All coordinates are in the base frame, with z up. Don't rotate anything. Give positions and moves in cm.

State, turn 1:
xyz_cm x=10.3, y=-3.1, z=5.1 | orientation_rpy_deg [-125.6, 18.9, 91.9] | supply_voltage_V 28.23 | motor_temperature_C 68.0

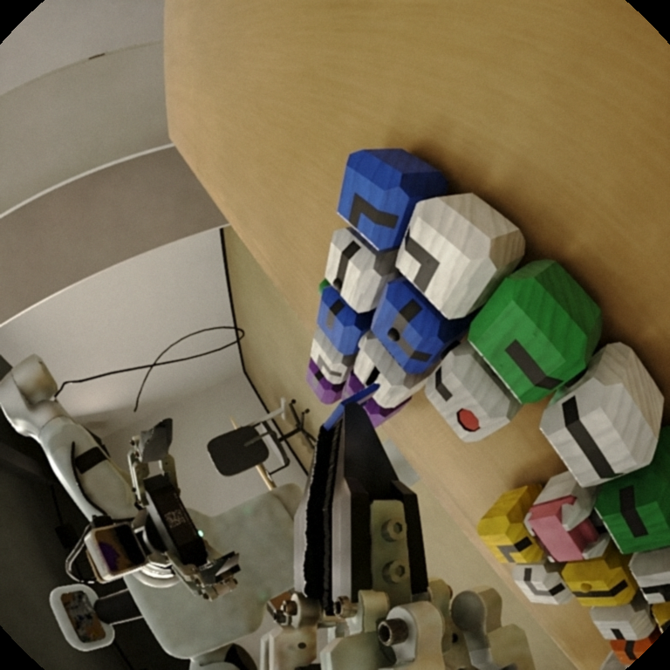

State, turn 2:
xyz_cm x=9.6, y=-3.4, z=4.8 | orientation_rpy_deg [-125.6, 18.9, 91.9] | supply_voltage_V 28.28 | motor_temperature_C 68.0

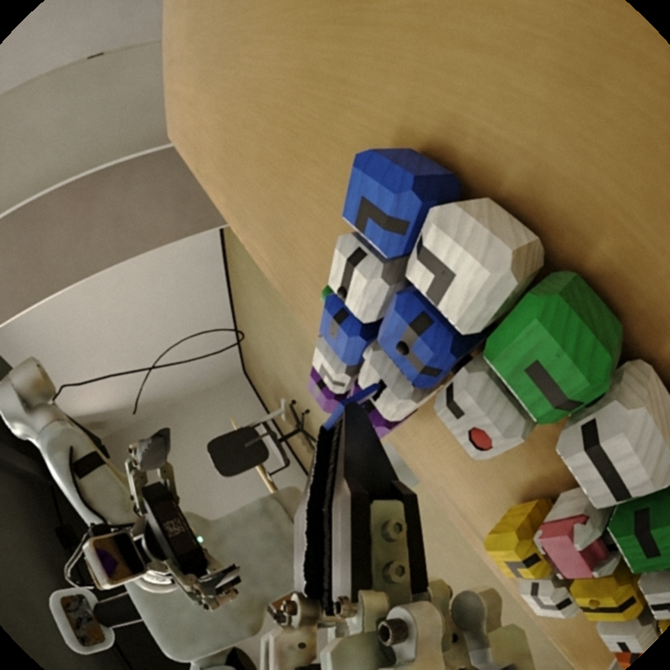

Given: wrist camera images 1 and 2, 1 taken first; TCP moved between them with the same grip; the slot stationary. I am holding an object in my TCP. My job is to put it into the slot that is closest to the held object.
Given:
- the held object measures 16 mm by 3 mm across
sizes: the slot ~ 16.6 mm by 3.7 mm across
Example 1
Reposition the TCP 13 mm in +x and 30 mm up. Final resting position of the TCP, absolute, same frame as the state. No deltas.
x=10.9, y=-3.4, z=7.8
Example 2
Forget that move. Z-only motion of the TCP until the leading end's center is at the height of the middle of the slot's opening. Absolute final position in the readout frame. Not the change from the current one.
x=9.6, y=-3.4, z=4.5
